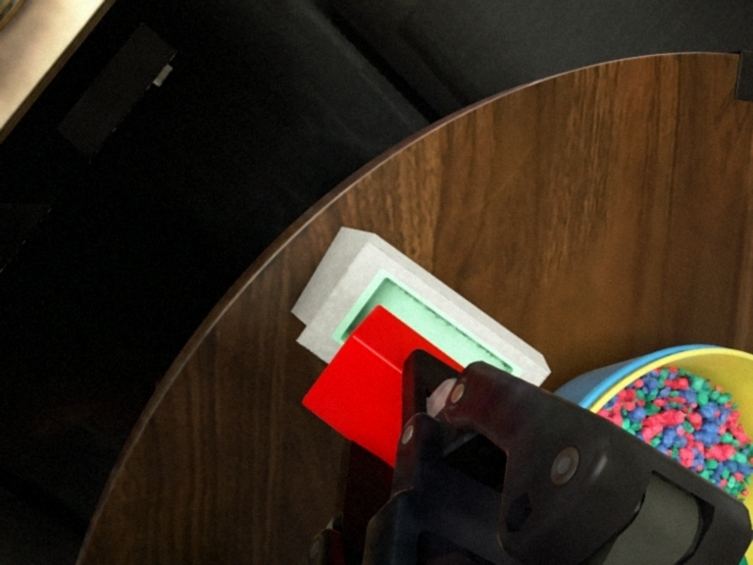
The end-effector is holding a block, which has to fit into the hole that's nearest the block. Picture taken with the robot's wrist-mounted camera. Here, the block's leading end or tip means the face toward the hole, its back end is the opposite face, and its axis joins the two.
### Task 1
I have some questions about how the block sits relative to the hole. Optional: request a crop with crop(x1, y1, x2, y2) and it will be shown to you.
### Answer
crop(260, 180, 610, 530)
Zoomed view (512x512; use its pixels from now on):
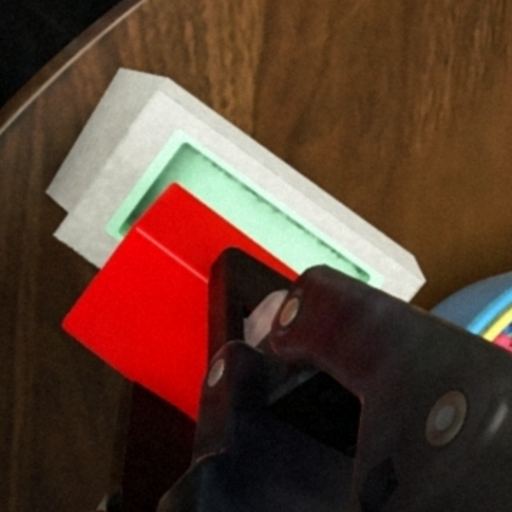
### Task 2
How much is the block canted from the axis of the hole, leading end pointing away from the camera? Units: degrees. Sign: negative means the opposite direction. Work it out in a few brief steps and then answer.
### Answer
Leading end at [245, 307]
10 mm back along its center line: [236, 327]
If it were straight, that would be at [244, 323]
The difference has a component of 5.0 px farther from the camera
At about 4.49 px/mm, that's 5.0 / 4.49 = 1.1 mm
Its back end leans asin(1.1 / 10) = 6° that way, so its leading end points closer to the camera
Answer: -6
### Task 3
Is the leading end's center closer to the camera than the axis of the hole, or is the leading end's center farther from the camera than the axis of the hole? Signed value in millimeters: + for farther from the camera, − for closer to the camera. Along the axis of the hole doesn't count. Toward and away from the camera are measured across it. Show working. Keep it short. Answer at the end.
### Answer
Leading end at [245, 307], hole at [243, 253]
Gap along the axis ≈ 43.1 mm
Pushed straight in, it lands at [250, 253]
Its miss has a component of 1.2 px closer to the camera
Scale that way ≈ 3.64 px/mm
Offset = 1.2 / 3.64 = 0.3 mm
Answer: -0.3
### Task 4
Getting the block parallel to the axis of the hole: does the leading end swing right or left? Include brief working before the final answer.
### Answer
Leading end at [245, 307]
10 mm back along its center line: [236, 327]
If it were straight, that would be at [244, 323]
The difference has a component of 7.4 px left
At about 4.72 px/mm, that's 7.4 / 4.72 = 1.6 mm
Its back end leans asin(1.6 / 10) = 9° that way, so its leading end points right
Answer: Left
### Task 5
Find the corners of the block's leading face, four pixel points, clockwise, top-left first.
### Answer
[173, 177], [396, 344], [315, 433], [105, 273]
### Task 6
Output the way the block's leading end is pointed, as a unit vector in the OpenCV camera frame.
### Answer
[0.27, -0.26, 0.93]
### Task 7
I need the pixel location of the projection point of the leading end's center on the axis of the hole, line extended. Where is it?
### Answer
[237, 308]
